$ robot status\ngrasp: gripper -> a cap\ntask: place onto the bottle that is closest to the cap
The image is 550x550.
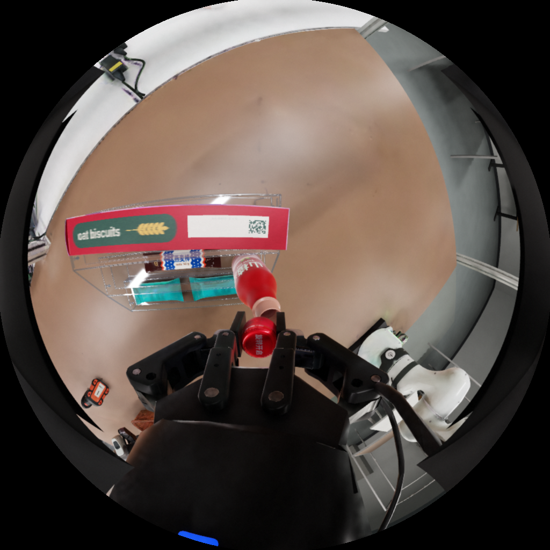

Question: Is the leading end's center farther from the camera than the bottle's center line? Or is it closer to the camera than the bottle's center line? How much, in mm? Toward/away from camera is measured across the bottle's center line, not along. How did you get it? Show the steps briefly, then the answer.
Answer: Leading end at (260, 331), bottle at (270, 319)
Gap along the axis ≈ 19.1 mm
Pushed straight on, it lands at (256, 319)
Its miss has a component of 5.3 px closer to the camera
Scale that way ≈ 0.9 px/mm
Offset = 5.3 / 0.9 = 5.9 mm
=> 5.9 mm closer
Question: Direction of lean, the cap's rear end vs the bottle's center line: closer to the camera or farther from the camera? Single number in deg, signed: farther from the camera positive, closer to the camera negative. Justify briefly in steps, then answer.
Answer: Leading end at (260, 331)
10 mm back along its center line: (259, 338)
If it were straight, that would be at (262, 339)
The difference has a component of 1.8 px closer to the camera
At about 0.99 px/mm, that's 1.8 / 0.99 = 1.8 mm
Its rear end leans asin(1.8 / 10) = 10° that way, so its leading end points farther from the camera
=> -10
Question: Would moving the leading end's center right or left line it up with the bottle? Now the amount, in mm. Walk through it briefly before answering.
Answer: Leading end at (260, 331), bottle at (270, 319)
Gap along the axis ≈ 19.1 mm
Pushed straight on, it lands at (256, 319)
Its miss has a component of 13.6 px left
Scale that way ≈ 1.11 px/mm
Offset = 13.6 / 1.11 = 12.3 mm
=> 12.3 mm right
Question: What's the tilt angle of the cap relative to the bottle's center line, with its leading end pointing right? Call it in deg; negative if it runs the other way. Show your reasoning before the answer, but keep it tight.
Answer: Leading end at (260, 331)
10 mm back along its center line: (259, 338)
If it were straight, that would be at (262, 339)
The difference has a component of 2.4 px left
At about 1.3 px/mm, that's 2.4 / 1.3 = 1.8 mm
Its rear end leans asin(1.8 / 10) = 10° that way, so its leading end points right
=> 10
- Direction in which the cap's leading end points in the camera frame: [-0.02, -0.23, 0.97]
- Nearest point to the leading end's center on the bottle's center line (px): (276, 331)
